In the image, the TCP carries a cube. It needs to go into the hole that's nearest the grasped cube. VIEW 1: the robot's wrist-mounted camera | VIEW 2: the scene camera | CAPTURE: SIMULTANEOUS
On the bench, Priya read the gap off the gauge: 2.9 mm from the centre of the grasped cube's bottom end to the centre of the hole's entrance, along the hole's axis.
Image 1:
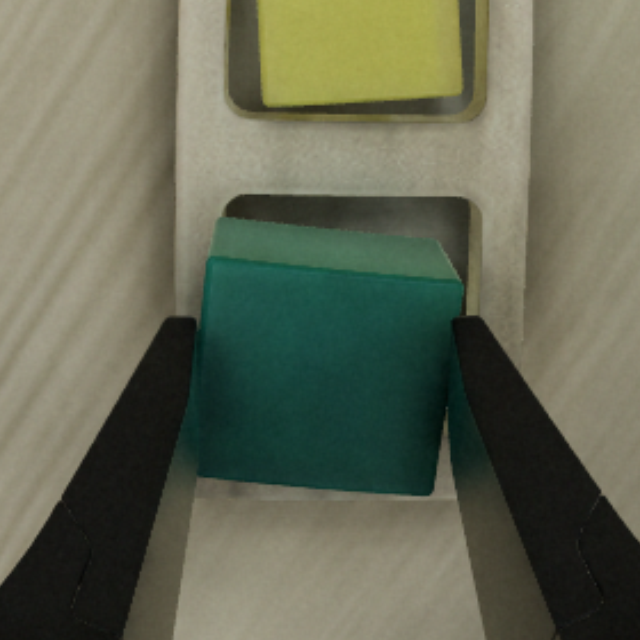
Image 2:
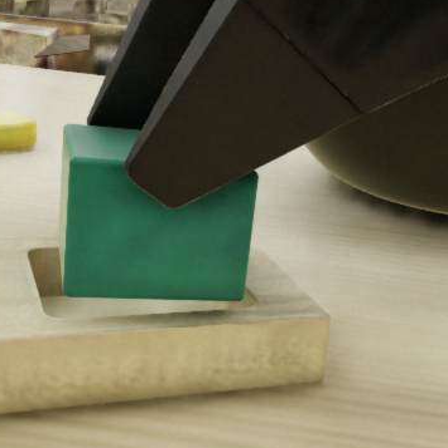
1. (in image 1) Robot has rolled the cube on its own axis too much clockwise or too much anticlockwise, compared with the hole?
clockwise
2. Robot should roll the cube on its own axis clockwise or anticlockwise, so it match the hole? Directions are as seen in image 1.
anticlockwise
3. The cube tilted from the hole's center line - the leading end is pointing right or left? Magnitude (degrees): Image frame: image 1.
0 degrees
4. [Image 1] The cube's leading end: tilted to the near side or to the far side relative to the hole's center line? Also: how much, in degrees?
near side, 3 degrees
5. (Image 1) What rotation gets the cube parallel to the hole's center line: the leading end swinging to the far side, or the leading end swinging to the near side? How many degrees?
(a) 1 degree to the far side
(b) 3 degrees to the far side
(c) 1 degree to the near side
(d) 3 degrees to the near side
b
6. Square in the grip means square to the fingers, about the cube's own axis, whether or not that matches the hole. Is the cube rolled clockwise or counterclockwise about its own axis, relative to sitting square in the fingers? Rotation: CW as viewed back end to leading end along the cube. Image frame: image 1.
clockwise
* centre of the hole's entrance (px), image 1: x=350, y=319
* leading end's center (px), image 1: x=316, y=327
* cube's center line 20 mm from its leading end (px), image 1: x=321, y=372
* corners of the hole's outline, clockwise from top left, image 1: x=221, y=192, x=483, y=196, x=474, y=435, x=218, y=434
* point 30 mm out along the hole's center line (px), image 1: x=363, y=378
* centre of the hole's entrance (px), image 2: x=137, y=275
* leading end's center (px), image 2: x=145, y=270
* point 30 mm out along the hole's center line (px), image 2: x=141, y=127
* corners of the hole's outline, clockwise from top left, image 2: x=25, y=247, x=206, y=242, x=262, y=306, x=45, y=319
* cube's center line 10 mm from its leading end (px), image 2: x=150, y=221
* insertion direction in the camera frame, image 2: [-0.10, 0.94, 0.34]
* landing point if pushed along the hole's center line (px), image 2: x=145, y=284
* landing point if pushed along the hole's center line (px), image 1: x=315, y=322
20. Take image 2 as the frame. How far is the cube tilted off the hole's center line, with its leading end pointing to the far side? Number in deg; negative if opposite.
-1
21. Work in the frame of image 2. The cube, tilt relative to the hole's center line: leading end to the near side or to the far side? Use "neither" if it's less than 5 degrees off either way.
neither
